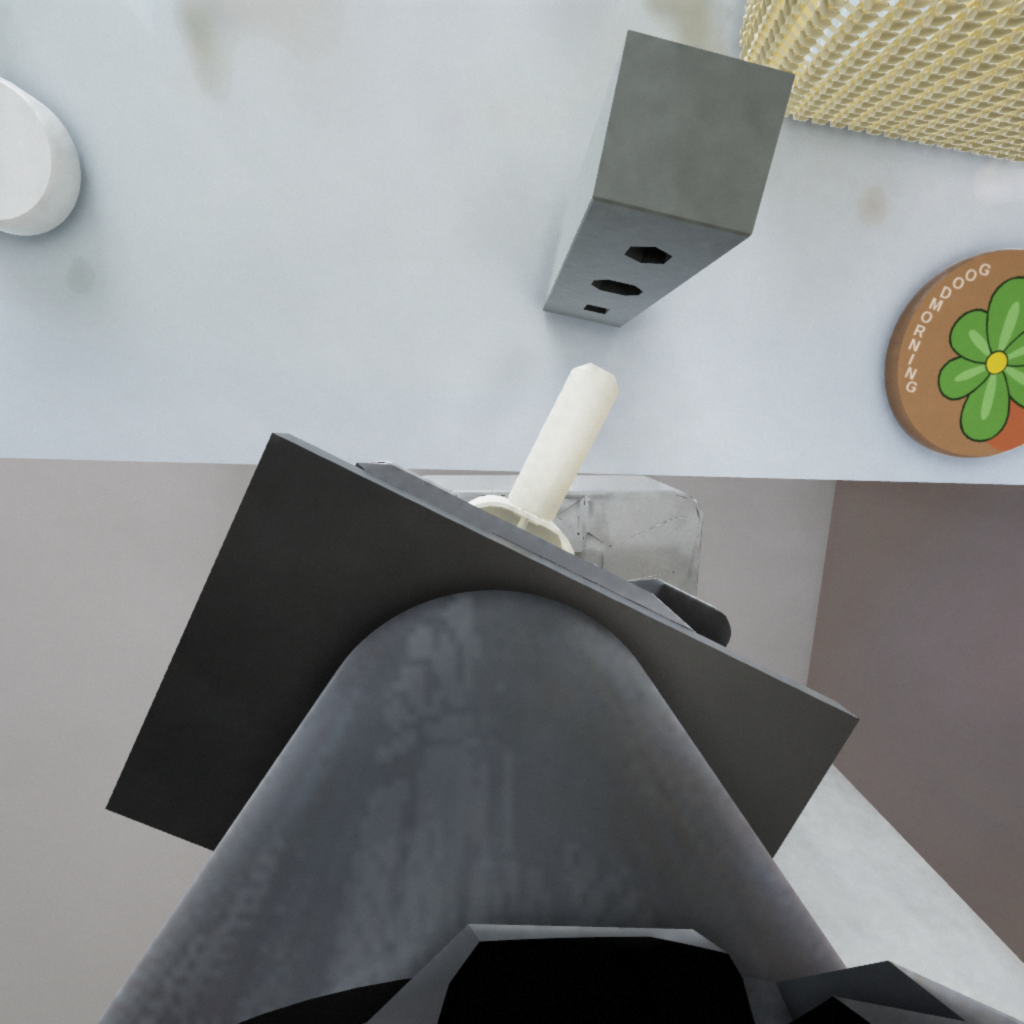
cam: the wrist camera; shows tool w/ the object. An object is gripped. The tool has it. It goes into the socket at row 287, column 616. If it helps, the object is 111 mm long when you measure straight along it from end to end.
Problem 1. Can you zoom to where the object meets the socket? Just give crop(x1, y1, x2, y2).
crop(380, 110, 810, 540)
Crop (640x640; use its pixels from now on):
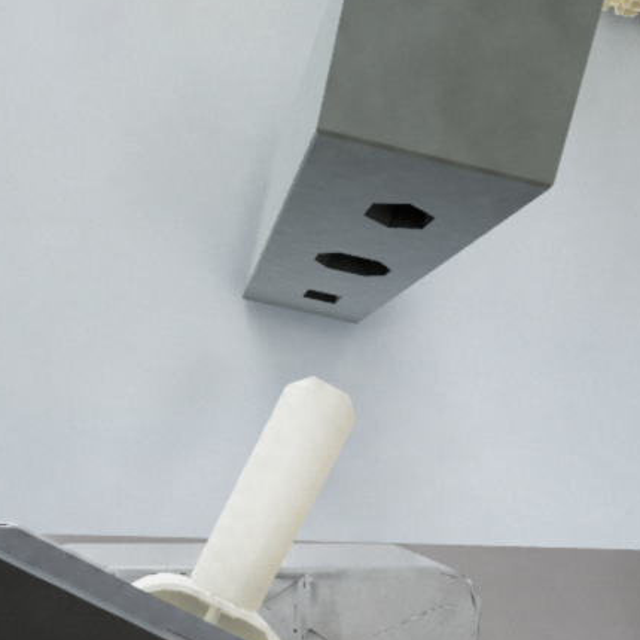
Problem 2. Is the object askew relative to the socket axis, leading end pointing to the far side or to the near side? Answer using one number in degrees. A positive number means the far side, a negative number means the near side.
+6
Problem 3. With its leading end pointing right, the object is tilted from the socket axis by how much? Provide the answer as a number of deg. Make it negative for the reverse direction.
+14
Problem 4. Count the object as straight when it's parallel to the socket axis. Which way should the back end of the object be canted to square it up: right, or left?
It should be canted right.
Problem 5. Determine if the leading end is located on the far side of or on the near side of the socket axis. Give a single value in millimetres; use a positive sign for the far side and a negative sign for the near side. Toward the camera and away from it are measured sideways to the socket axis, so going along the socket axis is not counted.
-16.7
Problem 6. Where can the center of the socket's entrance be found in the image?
(352, 264)
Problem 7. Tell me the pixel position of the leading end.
(328, 387)
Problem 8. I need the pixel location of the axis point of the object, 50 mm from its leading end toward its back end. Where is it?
(227, 585)
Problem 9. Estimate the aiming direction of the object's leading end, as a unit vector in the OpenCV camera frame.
[0.45, -0.89, -0.10]
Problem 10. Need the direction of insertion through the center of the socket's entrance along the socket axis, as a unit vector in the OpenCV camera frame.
[0.20, -0.96, -0.19]
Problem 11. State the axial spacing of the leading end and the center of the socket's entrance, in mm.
30.7 mm
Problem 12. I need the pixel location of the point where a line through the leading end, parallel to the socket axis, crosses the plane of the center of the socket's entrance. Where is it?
(361, 243)
